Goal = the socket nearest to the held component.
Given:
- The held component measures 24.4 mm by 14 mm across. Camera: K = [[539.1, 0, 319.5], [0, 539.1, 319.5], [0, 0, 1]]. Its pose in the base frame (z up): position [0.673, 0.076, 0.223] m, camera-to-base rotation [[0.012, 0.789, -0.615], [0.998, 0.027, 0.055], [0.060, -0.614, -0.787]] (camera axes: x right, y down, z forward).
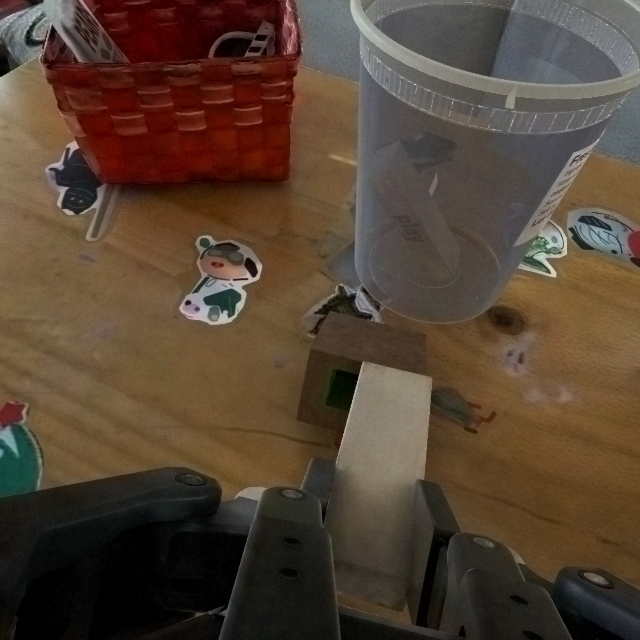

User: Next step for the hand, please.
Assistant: Swing the held component's tail end 13° toward the camera, pivoting on its leading end. Move the held component 9.9 mm left and 9.5 mm away from the camera. Then slide it straight in.
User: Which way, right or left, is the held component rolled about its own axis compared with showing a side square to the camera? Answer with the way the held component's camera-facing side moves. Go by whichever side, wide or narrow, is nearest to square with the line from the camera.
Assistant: right
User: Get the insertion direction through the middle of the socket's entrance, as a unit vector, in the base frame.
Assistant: [-0.83, 0.22, -0.52]
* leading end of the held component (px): (393, 383)
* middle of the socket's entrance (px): (363, 395)
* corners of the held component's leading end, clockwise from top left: (362, 360), (432, 376), (423, 406), (356, 390)
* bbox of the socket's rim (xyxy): [324, 368, 403, 423]
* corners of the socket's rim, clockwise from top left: (332, 368), (403, 386), (392, 423), (324, 405)
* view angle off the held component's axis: 39°
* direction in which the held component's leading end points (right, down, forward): [0.22, -0.53, 0.82]
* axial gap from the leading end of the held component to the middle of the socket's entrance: 4.6 mm
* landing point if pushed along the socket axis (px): (394, 378)
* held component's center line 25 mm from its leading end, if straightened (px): (389, 419)
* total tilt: 13°
